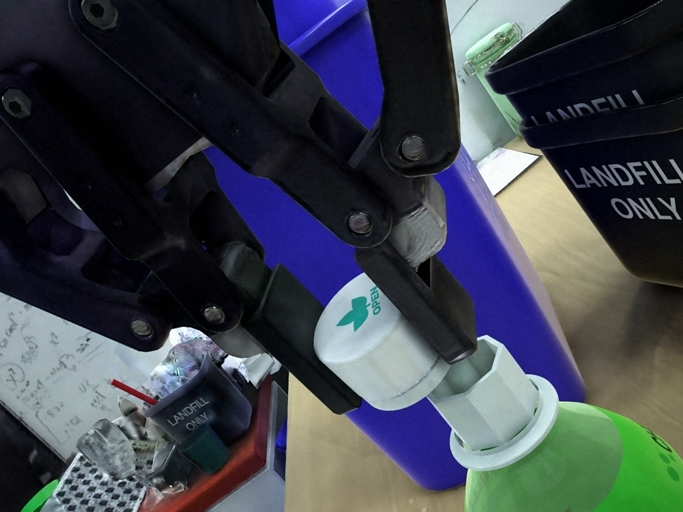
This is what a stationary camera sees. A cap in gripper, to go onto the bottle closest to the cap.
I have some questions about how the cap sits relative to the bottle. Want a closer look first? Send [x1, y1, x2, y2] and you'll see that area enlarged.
[240, 242, 510, 512]
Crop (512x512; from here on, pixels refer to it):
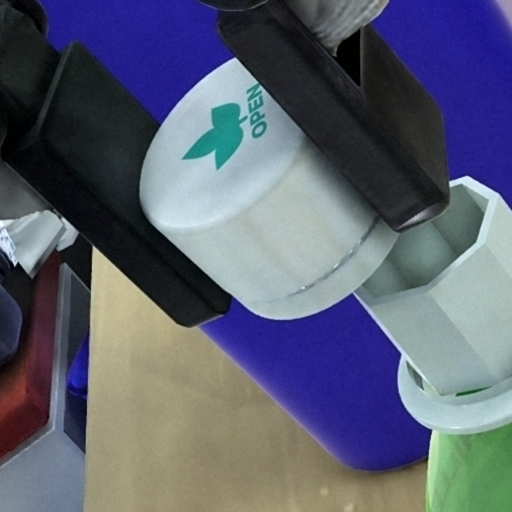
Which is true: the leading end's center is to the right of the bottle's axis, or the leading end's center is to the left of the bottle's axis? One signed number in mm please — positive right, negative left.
-9.6
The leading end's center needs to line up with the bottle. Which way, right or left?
Right
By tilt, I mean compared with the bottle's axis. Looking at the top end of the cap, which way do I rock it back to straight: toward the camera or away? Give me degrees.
Away from the camera, 13°
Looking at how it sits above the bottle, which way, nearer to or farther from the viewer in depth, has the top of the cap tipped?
Toward the viewer
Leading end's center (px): (318, 223)
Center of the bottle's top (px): (420, 238)
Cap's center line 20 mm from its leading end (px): (227, 135)
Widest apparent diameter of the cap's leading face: 219 px
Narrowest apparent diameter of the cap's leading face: 139 px
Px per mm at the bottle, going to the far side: 3.7
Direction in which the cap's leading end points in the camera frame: [0.63, 0.64, 0.45]
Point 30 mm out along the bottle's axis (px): (292, 73)
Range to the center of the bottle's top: 16.4 cm
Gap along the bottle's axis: 10.5 mm
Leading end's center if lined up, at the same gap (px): (376, 182)
